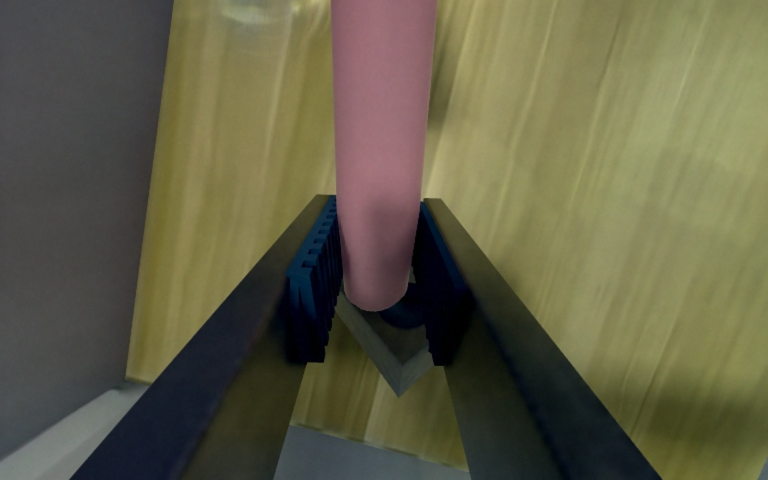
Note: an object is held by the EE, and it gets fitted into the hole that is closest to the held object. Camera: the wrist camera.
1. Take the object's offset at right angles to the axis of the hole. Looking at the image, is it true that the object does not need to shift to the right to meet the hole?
No
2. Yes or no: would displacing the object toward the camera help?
No
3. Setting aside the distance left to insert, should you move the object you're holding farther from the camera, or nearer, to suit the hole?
Farther
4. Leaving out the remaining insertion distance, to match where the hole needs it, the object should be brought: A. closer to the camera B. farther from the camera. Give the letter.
B
